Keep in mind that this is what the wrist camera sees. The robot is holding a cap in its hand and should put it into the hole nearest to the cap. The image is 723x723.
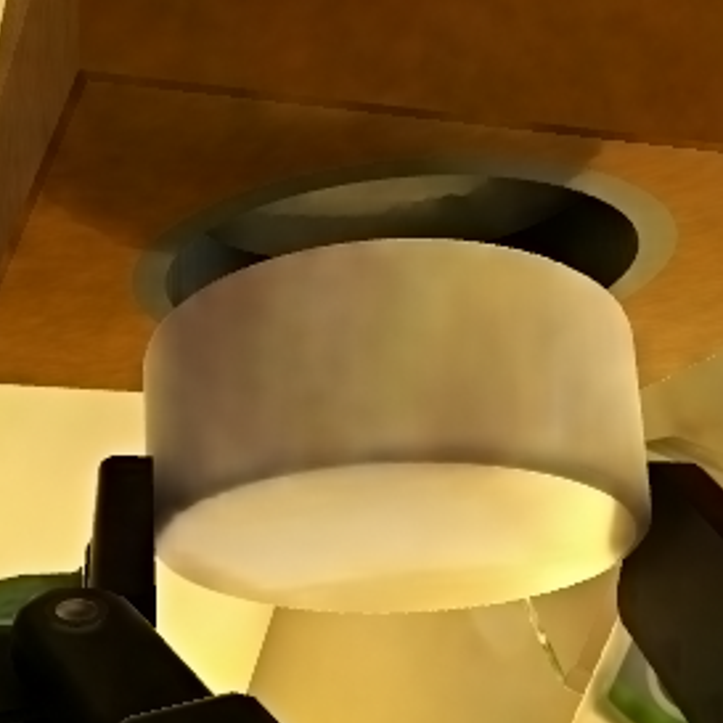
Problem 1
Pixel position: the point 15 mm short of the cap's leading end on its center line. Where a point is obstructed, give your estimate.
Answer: (385, 463)
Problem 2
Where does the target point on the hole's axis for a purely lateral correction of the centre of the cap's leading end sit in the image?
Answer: (401, 382)
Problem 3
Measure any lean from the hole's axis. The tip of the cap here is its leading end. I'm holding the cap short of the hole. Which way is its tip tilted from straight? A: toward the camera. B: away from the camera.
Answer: B
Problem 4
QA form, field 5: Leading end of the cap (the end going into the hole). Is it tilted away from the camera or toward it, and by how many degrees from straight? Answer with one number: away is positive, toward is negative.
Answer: 8°
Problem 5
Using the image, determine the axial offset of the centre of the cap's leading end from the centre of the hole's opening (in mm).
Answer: 15.5
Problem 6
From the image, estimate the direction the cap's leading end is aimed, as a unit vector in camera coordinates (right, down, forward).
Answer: [0.02, -0.92, 0.39]
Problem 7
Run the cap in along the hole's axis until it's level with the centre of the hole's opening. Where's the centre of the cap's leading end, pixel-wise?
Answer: (372, 247)
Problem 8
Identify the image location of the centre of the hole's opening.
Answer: (394, 278)
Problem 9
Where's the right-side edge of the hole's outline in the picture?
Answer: (637, 256)
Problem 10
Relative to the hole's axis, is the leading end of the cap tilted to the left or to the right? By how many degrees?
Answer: 0°
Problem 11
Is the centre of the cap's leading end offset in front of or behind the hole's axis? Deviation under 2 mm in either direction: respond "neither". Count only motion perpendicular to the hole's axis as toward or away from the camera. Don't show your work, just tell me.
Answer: in front
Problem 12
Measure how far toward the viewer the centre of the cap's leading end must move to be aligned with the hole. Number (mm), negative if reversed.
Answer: -12.1
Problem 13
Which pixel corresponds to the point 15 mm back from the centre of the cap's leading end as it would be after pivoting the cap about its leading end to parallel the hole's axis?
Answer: (386, 468)
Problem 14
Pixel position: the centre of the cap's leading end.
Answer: (379, 357)
